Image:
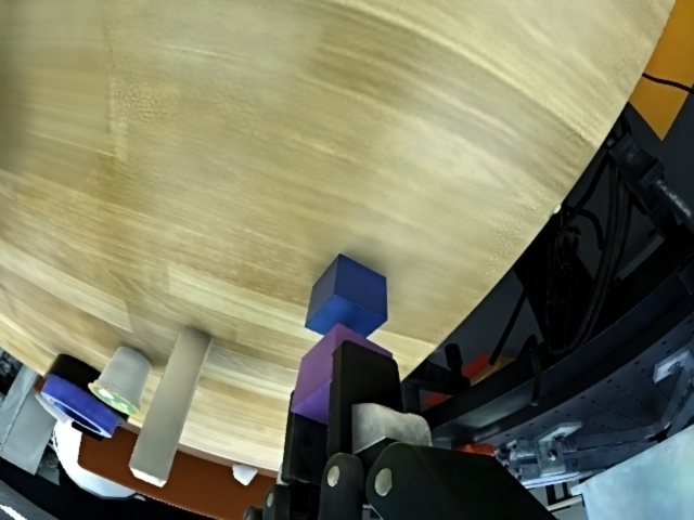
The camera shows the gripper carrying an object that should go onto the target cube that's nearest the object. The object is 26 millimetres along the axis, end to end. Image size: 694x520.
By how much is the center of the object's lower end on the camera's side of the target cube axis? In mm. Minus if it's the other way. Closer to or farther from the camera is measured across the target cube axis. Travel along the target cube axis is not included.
-1
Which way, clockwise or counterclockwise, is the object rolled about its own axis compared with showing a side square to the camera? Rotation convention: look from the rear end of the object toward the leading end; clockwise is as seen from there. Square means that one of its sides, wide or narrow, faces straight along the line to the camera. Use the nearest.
Clockwise
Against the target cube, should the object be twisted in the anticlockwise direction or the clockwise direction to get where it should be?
anticlockwise
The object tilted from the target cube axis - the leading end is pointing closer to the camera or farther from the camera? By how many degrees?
8° farther
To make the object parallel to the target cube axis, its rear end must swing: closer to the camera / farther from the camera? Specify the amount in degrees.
8° farther
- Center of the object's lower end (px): [346, 355]
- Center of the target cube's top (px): [344, 324]
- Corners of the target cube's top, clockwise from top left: [334, 294], [389, 320], [353, 349], [303, 327]
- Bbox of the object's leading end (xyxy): [301, 321, 393, 383]
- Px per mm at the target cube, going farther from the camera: 1.5
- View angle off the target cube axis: 51°
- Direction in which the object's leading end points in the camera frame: [0.06, -0.52, 0.85]
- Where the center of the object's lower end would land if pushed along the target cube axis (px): [348, 325]
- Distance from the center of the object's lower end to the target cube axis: 2 mm
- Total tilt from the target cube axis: 8°
